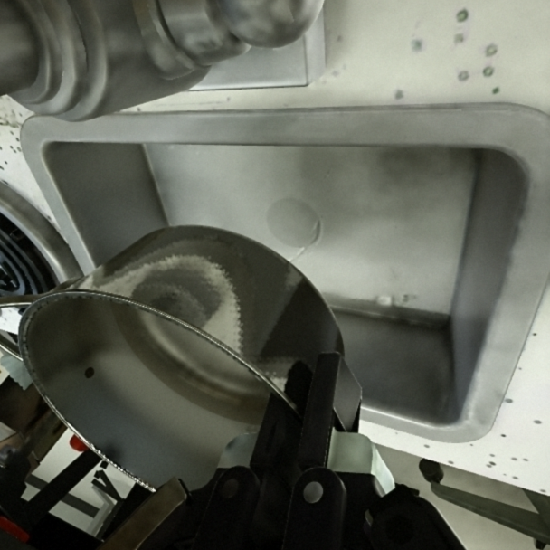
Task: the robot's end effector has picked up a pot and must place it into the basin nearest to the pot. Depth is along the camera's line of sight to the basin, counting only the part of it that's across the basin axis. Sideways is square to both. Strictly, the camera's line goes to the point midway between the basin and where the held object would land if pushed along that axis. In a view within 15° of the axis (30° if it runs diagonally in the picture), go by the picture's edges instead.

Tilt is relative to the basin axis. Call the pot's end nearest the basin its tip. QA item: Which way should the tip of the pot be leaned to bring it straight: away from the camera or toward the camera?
The tip should be leaned 4° toward the camera.

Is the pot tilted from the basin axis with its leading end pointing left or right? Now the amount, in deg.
0°

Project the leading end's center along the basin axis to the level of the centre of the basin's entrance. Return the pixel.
(249, 290)

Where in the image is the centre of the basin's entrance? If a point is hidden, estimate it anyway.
(248, 288)

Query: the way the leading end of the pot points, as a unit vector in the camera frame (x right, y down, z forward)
[0.37, -0.55, 0.75]

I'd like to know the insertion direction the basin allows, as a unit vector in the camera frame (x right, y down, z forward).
[0.39, -0.59, 0.71]

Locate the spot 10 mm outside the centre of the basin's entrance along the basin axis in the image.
(240, 301)

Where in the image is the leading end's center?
(229, 321)
